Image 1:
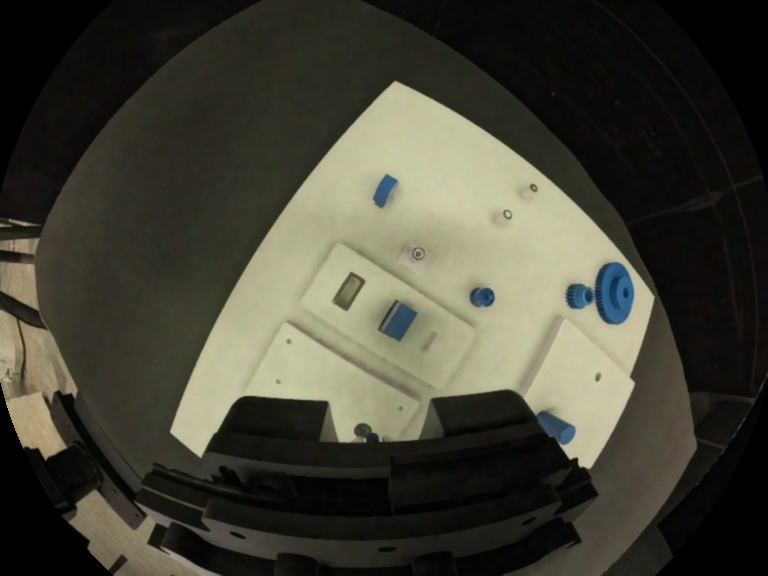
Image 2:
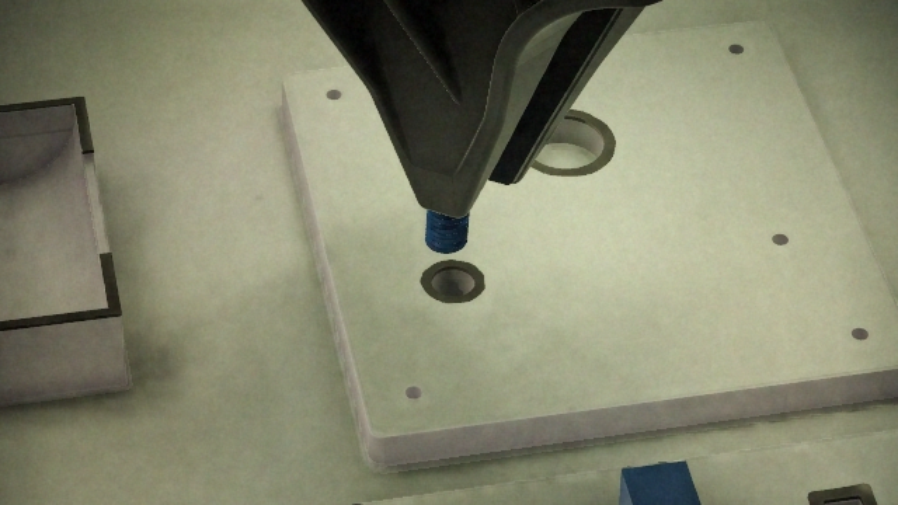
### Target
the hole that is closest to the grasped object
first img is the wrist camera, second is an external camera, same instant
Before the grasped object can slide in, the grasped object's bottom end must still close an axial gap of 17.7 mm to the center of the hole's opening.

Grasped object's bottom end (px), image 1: (372, 437)
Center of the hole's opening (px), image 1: (362, 431)
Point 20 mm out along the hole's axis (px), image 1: (363, 444)
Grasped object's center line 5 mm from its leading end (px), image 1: (372, 441)
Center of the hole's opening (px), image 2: (453, 281)
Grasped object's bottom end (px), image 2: (446, 240)
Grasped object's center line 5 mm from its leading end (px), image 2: (447, 222)
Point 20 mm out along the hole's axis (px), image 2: (455, 208)
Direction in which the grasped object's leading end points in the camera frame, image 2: [-0.05, 0.72, 0.69]
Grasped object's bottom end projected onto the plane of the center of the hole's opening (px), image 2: (444, 305)
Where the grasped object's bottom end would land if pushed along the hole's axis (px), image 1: (371, 426)
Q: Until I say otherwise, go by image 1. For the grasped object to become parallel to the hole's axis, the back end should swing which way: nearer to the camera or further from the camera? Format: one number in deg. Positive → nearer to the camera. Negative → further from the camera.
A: -1
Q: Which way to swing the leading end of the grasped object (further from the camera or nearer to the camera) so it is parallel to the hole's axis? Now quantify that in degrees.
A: Nearer, 1 degree
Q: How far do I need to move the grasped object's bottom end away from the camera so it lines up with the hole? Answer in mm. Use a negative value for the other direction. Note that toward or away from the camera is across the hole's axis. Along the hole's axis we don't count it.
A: 4
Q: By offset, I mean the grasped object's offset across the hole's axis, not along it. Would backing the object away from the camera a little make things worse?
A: No
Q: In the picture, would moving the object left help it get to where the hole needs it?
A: Yes
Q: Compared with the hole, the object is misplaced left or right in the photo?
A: Right
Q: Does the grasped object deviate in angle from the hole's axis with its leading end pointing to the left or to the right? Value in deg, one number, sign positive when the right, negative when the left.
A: 1
